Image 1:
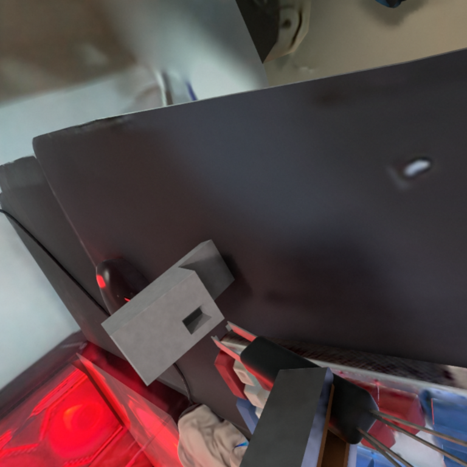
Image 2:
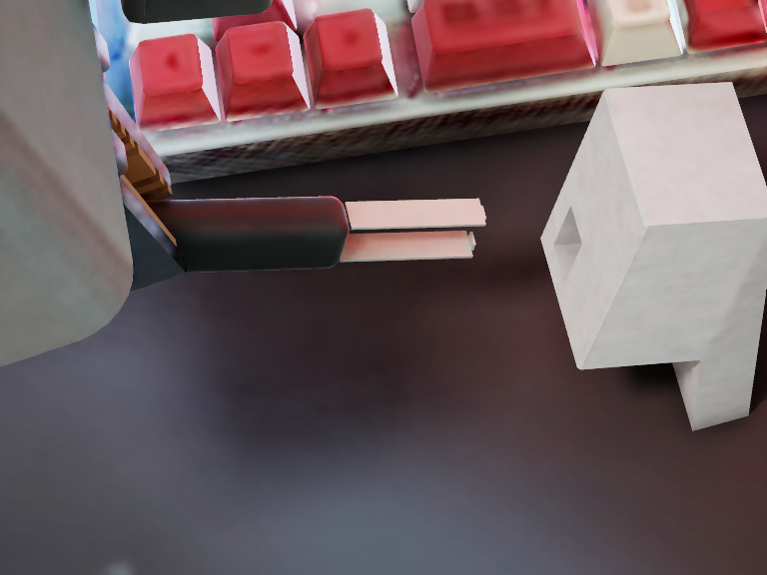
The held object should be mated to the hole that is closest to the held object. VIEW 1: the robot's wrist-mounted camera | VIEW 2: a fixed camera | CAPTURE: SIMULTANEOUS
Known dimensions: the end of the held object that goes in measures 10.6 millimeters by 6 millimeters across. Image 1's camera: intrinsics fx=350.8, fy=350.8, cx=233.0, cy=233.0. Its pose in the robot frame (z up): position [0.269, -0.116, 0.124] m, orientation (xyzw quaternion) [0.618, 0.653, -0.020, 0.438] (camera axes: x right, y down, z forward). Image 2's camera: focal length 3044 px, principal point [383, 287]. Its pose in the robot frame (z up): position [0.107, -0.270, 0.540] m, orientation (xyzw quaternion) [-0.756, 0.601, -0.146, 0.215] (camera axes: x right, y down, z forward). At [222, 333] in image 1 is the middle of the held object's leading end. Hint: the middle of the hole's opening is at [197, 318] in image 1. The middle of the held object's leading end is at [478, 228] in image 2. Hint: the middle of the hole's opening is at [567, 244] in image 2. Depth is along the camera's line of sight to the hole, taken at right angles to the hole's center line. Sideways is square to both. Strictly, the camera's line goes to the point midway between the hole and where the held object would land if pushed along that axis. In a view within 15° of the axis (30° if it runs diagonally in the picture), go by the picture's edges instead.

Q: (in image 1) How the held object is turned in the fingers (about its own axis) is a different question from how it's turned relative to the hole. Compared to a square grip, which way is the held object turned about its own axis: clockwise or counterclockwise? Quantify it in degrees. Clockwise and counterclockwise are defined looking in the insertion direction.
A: counterclockwise, 3°
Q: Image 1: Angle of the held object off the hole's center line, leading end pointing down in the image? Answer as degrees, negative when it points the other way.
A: -2
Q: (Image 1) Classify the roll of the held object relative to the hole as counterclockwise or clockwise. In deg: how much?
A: counterclockwise, 2°
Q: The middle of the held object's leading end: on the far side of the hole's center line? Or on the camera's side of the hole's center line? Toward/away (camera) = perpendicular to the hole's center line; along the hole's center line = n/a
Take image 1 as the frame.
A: far side
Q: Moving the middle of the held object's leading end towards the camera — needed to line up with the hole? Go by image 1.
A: yes
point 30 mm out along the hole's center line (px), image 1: [225, 333]
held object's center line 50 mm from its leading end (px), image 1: [289, 374]
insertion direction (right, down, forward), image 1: [-0.49, 0.01, 0.87]
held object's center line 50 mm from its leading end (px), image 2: [219, 235]
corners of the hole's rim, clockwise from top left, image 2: [570, 204], [582, 244], [564, 284], [553, 245]
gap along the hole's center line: 15.4 mm
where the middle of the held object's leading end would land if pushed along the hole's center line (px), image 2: [555, 223]
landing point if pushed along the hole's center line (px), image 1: [208, 325]
